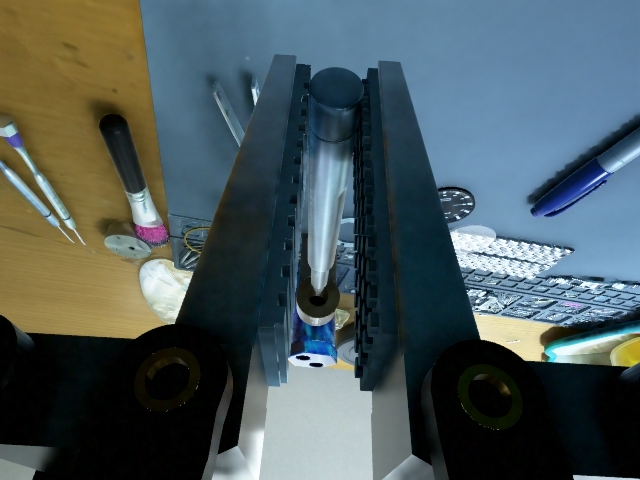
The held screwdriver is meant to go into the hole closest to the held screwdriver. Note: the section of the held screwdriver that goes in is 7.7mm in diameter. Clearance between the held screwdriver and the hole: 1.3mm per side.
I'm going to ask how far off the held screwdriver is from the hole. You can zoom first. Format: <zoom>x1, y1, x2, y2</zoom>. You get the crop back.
<zoom>260, 240, 360, 340</zoom>
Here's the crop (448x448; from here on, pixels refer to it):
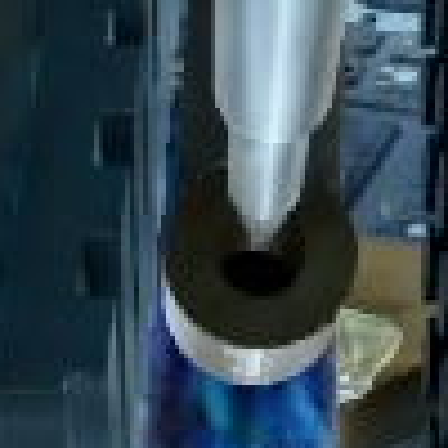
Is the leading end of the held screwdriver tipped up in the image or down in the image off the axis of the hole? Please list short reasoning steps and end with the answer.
Leading end at (260, 234)
50 mm back along its center line: (274, 73)
If it were straight, that would be at (282, 113)
The difference has a component of 40.3 px up in the image
At about 10.8 px/mm, that's 40.3 / 10.8 = 3.7 mm
Its back end leans asin(3.7 / 50) = 4° that way, so its leading end points down in the image
=> Down
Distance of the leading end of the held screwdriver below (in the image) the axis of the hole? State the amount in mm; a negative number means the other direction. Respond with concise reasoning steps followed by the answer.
Leading end at (260, 234), hole at (261, 250)
Gap along the axis ≈ 1.6 mm
Pushed straight in, it lands at (259, 237)
Its miss has a component of 13.1 px up in the image
Scale that way ≈ 8.6 px/mm
Offset = 13.1 / 8.6 = 1.5 mm
=> -1.5
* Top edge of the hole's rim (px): (261, 206)
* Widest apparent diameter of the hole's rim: 91 px
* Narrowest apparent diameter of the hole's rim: 89 px
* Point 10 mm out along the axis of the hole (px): (264, 232)
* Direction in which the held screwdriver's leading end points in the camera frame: [-0.03, 0.40, 0.91]
